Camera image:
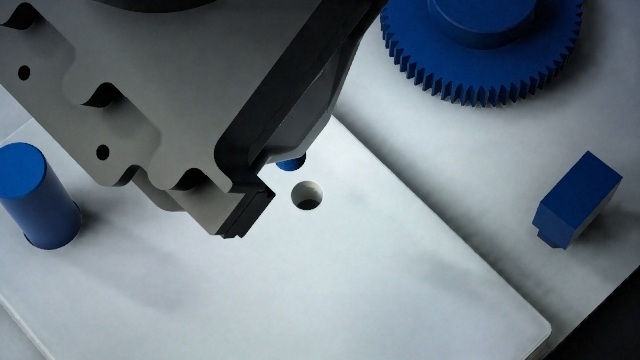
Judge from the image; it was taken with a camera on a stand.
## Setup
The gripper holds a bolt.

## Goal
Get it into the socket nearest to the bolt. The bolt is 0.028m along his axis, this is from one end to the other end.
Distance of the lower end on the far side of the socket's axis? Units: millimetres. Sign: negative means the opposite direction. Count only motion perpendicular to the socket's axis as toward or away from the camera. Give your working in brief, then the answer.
Lower end at (290, 156), socket at (307, 195)
Gap along the axis ≈ 33.9 mm
Pushed straight in, it lands at (297, 206)
Its miss has a component of 10.0 px nearer to the camera
Scale that way ≈ 3.24 px/mm
Offset = 10.0 / 3.24 = 3.1 mm
Answer: -3.1

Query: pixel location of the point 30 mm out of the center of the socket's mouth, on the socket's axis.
(301, 150)

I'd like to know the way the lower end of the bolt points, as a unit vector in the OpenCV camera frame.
[0.02, 0.40, 0.92]
